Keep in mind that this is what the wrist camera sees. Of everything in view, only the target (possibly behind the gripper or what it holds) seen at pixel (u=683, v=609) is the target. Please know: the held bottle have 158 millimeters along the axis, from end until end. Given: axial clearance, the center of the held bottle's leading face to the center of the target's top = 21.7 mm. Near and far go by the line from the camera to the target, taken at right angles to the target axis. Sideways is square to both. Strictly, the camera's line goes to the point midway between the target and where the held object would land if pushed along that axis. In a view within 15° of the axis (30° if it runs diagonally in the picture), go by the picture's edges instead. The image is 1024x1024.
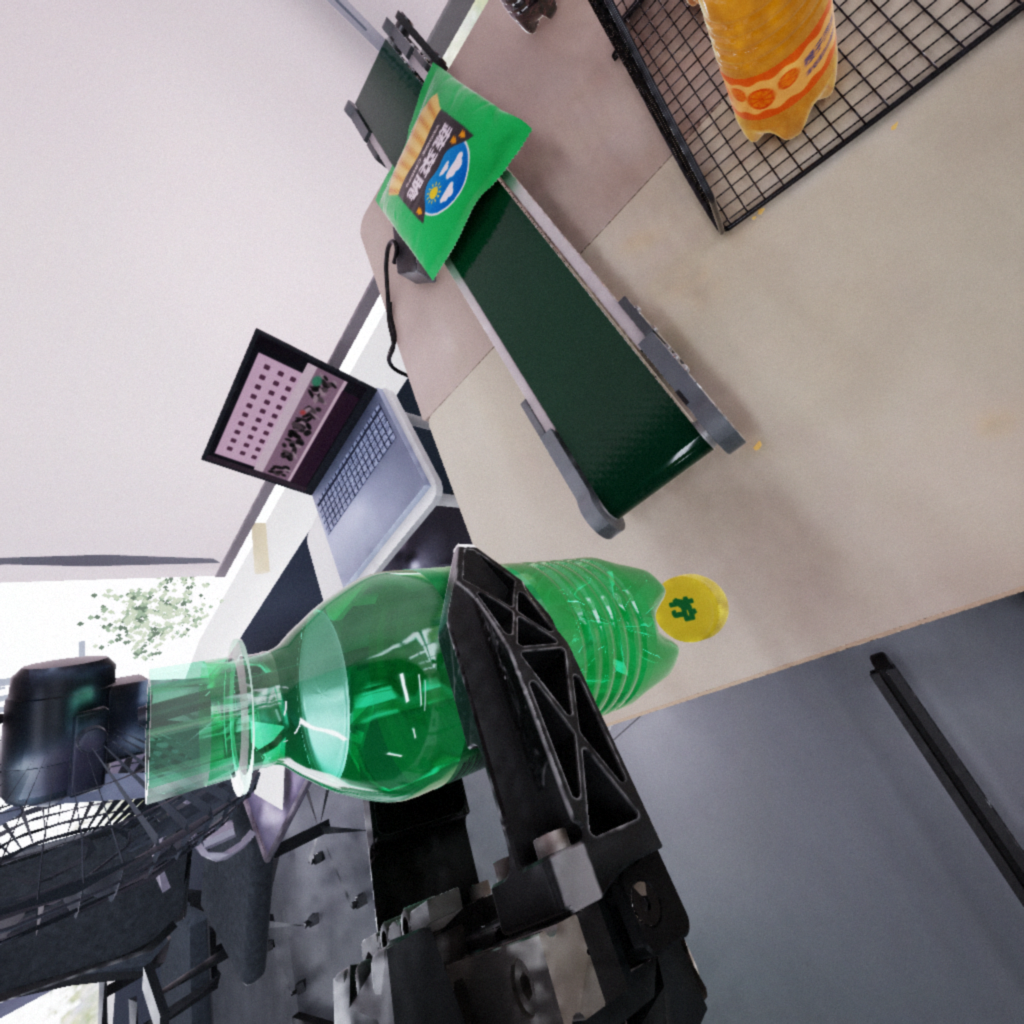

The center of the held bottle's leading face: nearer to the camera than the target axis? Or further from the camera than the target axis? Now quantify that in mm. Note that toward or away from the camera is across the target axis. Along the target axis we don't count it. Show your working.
Leading end at (625, 623), target at (683, 609)
Gap along the axis ≈ 21.7 mm
Pushed straight on, it lands at (645, 617)
Its miss has a component of 37.8 px further from the camera
Scale that way ≈ 2.1 px/mm
Offset = 37.8 / 2.1 = 18.0 mm
Answer: Further, 18.0 mm

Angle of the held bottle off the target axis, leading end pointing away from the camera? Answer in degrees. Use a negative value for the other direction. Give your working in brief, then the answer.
If it were straight, the held bottle would be seen about 27° from end-on
It's seen about 37° from end-on
Its tail end leans 37 - 27 = 10° further from the camera, so its leading end points nearer to the camera
Answer: -10

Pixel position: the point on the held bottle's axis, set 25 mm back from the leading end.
(586, 632)

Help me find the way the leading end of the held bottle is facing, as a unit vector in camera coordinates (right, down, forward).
[0.76, 0.02, 0.64]

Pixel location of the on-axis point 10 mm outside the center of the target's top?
(675, 611)

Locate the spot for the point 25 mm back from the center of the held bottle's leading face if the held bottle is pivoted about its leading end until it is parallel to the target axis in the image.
(596, 631)

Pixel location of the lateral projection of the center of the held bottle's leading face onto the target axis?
(664, 614)

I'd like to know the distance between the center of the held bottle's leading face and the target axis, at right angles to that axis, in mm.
18.0 mm

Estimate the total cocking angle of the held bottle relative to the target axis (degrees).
10°
